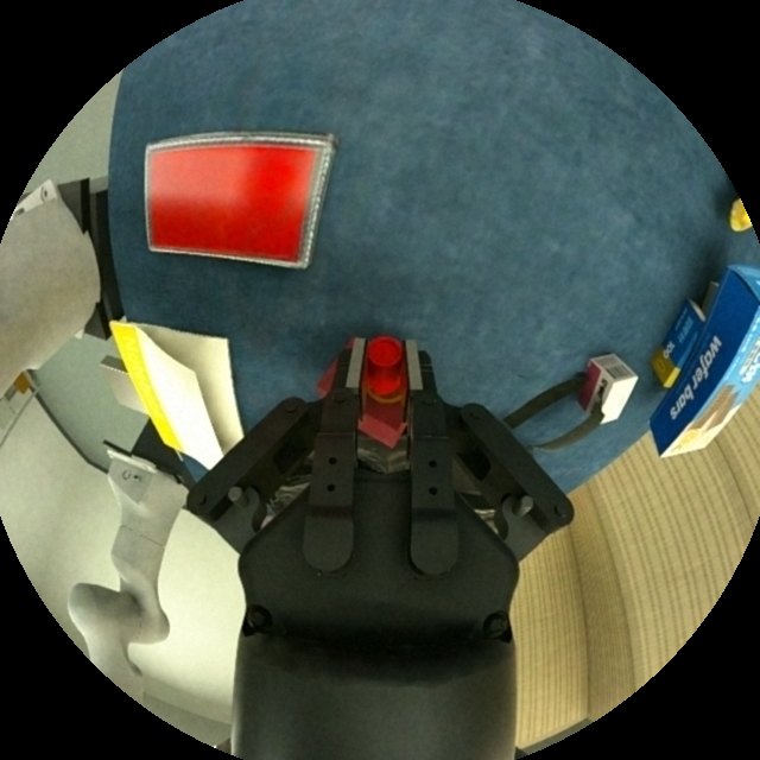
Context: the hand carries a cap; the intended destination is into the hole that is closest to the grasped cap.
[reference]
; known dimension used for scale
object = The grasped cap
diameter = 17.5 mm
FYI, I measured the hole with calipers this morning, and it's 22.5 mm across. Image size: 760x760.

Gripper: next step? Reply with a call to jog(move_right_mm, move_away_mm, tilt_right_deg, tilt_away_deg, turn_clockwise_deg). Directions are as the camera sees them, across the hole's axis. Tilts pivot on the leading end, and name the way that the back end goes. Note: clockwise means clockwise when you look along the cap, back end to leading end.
jog(2.3, 2.9, 1, 0, 0)
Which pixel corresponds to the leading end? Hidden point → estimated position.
(383, 381)
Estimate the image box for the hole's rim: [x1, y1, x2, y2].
[368, 366, 406, 399]
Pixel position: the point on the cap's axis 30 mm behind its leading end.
(384, 351)
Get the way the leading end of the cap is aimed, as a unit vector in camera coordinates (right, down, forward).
[-0.01, 0.47, 0.88]
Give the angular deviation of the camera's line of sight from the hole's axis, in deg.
27 deg
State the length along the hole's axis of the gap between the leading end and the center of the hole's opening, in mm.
6.6 mm
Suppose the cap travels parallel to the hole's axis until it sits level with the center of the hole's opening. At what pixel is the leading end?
(383, 386)
